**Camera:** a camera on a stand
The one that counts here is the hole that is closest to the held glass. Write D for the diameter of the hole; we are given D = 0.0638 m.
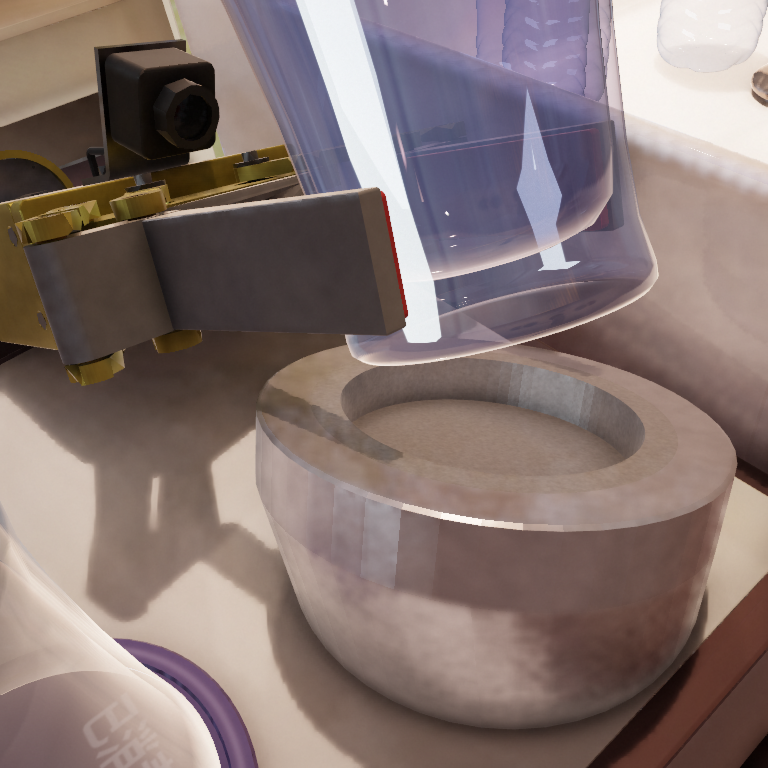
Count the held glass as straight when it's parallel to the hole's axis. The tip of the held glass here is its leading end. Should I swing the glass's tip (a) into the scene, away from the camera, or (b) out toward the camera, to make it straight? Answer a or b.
a
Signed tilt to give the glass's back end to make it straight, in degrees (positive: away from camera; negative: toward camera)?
-4°
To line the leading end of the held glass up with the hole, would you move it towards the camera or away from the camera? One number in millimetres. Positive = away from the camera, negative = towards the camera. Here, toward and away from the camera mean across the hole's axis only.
0.9
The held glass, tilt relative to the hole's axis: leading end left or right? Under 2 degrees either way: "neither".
right
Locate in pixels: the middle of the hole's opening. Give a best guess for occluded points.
[490, 406]
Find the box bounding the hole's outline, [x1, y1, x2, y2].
[340, 357, 644, 476]
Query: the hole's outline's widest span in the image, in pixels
306 px
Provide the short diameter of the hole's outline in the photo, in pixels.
113 px
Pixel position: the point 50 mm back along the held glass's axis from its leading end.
[437, 67]
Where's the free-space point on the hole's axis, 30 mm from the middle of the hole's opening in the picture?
[507, 267]
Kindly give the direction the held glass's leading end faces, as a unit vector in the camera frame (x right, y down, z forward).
[0.28, 0.94, 0.21]
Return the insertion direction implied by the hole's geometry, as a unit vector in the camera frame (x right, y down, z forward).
[-0.07, 0.93, 0.35]
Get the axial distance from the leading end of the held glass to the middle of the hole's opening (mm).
19.6 mm
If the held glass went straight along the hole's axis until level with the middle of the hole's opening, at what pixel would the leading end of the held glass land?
[490, 407]
